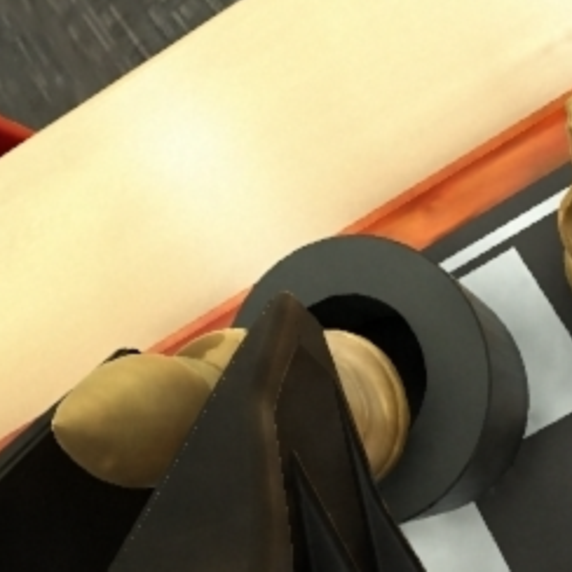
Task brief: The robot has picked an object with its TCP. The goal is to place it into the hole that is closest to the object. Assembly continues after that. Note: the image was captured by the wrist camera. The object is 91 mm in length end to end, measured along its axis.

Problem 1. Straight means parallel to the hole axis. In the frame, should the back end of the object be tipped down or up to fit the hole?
up
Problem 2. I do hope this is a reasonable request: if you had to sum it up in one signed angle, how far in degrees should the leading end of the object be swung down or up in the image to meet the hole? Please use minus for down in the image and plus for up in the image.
-4°
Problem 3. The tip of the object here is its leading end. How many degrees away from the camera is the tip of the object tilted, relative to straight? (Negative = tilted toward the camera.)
2°
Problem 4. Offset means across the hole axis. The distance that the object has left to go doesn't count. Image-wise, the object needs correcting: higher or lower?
Higher
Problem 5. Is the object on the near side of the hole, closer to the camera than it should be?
No
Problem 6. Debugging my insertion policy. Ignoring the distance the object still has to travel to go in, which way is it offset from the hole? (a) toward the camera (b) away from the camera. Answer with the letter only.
b
